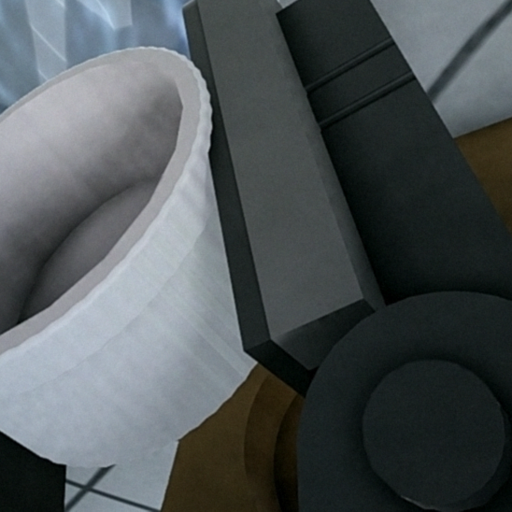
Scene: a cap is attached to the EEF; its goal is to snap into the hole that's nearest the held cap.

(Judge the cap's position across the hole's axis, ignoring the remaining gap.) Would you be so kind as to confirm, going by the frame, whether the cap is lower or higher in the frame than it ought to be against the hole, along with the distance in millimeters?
Lower, 1.7 mm

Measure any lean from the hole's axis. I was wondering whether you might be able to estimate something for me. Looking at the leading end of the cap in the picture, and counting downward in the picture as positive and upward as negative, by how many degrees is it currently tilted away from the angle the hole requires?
+6.3°

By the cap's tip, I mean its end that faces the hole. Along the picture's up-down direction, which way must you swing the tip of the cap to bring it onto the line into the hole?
Upward

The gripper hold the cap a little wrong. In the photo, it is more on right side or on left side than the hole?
Left side

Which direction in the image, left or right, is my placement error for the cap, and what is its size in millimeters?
Left, 1.6 mm

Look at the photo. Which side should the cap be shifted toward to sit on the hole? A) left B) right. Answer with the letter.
B
